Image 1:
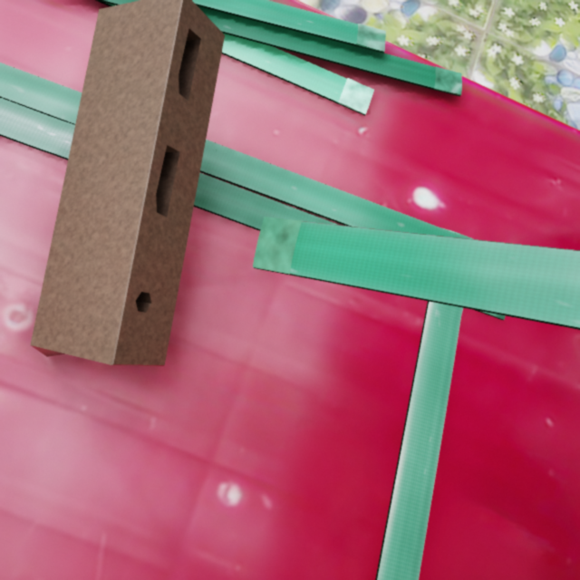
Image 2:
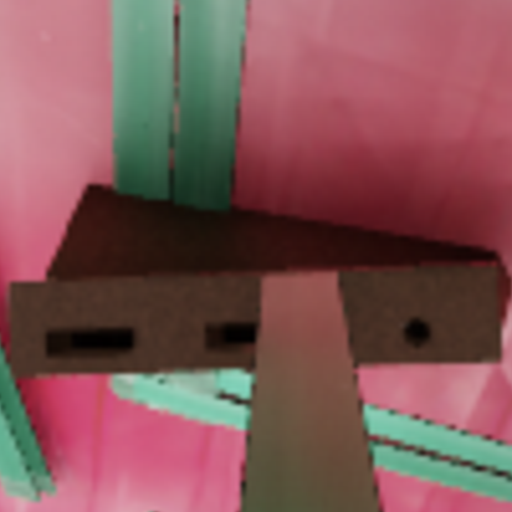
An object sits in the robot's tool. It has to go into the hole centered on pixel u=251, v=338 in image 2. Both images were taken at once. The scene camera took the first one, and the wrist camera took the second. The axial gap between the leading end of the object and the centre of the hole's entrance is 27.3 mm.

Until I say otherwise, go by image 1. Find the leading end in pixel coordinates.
(258, 242)

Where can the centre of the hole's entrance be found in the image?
(166, 180)

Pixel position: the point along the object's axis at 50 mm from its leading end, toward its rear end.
(416, 265)

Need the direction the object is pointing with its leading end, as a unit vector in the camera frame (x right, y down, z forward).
[-0.79, -0.17, 0.59]

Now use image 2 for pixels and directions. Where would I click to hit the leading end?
(300, 276)

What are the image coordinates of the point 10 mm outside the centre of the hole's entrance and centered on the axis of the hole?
(246, 340)

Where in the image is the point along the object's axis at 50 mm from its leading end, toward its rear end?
(302, 320)

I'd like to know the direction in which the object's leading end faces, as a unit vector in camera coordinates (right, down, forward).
[0.01, -0.09, 1.00]

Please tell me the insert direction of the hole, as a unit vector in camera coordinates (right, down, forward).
[0.10, 0.05, 0.99]

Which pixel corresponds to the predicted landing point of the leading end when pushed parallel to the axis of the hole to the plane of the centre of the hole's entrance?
(310, 275)

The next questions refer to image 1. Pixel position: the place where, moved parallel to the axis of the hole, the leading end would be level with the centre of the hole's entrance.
(186, 236)

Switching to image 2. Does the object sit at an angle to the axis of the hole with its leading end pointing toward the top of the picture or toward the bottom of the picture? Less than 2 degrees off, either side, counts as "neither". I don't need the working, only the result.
up

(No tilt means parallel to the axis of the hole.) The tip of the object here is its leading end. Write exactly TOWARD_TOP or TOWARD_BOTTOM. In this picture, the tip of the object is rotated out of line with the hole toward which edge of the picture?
TOWARD_TOP

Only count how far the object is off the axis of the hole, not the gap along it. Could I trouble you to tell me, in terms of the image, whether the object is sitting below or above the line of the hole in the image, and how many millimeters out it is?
Above, 14.2 mm

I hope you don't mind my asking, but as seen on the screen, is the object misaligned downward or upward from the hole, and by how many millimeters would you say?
Upward, 14.2 mm

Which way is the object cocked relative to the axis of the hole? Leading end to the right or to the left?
left

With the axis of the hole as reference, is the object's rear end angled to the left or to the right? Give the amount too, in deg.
right, 5 degrees
